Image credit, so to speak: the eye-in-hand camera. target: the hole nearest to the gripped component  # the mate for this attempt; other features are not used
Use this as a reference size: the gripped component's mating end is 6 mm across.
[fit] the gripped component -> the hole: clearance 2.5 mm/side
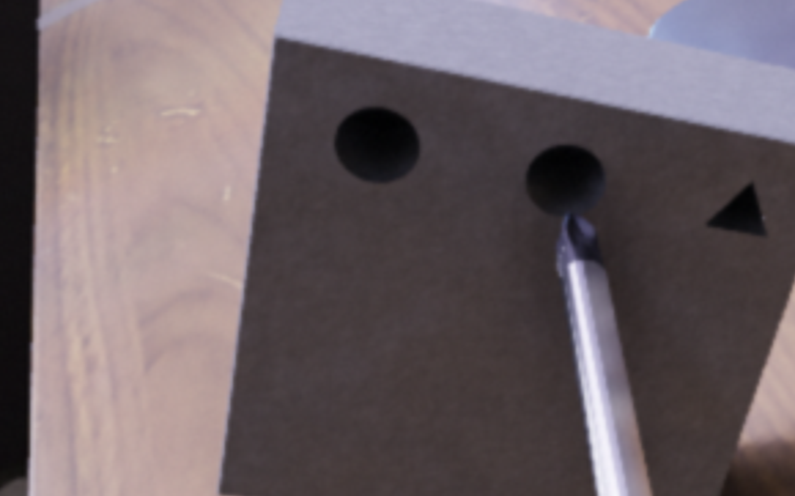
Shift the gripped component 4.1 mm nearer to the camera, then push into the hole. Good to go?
Not yet. Swing the gripped component's back end 2.3° to the left and 5.8° nearer to the camera, pivoting on its leading end. Then make that move, and guide it straight in.

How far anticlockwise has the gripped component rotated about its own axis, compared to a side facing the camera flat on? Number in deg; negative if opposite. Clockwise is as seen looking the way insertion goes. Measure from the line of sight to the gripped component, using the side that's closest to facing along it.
-21.5
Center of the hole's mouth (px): (565, 181)
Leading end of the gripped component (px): (571, 217)
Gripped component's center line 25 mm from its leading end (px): (592, 332)
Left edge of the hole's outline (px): (525, 185)
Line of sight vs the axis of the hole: 27.9°
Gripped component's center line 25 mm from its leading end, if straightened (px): (582, 316)
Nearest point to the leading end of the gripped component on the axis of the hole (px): (566, 190)
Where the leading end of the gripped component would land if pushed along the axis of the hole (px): (570, 207)
